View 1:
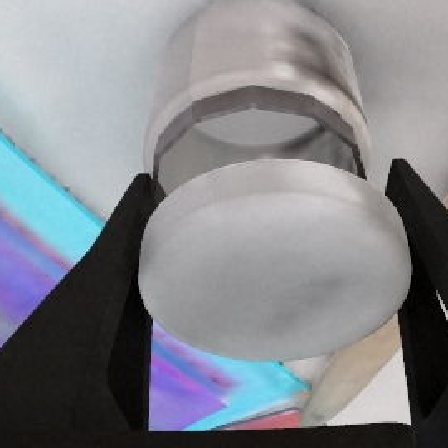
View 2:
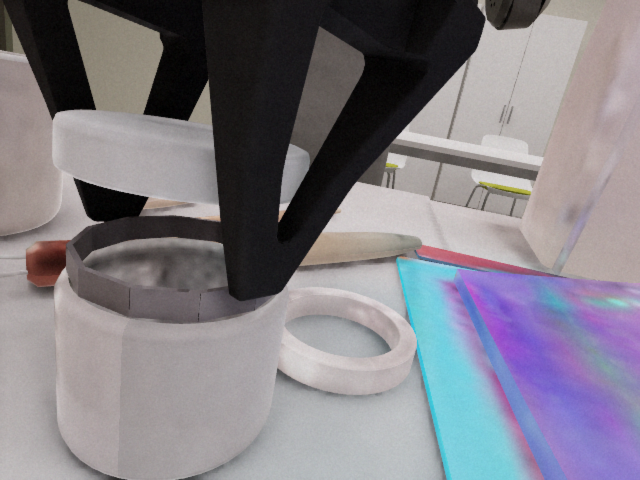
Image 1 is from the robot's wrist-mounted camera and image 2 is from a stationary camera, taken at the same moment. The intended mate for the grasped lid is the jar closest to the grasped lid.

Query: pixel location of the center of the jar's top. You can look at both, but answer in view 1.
x=258, y=192
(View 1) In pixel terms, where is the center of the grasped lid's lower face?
x=274, y=257
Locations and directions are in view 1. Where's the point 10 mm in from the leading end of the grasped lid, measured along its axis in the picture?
x=276, y=292
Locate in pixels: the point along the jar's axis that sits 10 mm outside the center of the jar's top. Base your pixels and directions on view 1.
x=259, y=222
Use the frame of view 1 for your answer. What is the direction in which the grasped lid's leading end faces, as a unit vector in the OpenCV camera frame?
[-0.11, -0.71, 0.69]
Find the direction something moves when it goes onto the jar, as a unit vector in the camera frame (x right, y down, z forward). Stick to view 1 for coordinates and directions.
[-0.11, -0.70, 0.71]
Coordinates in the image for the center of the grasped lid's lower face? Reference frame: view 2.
x=190, y=173
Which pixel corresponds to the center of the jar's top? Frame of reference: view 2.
x=184, y=246
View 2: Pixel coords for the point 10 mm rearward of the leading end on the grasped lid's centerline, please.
x=193, y=134
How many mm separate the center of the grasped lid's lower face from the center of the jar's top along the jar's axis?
19.1 mm
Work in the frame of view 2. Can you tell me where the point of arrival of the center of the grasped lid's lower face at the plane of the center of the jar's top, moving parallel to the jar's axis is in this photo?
x=184, y=241
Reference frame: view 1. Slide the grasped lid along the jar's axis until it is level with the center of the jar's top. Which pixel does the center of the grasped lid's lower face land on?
x=271, y=198
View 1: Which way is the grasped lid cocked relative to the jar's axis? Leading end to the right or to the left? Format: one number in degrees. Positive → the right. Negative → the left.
-0.1
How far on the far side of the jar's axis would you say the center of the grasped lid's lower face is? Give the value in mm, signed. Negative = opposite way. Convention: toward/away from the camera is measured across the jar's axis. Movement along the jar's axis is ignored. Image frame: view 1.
2.3
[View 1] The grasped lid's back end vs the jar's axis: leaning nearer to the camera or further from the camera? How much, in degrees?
Further, 1.1°
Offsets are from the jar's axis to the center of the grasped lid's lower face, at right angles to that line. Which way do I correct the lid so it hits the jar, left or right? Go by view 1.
left
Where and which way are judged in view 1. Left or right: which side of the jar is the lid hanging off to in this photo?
right
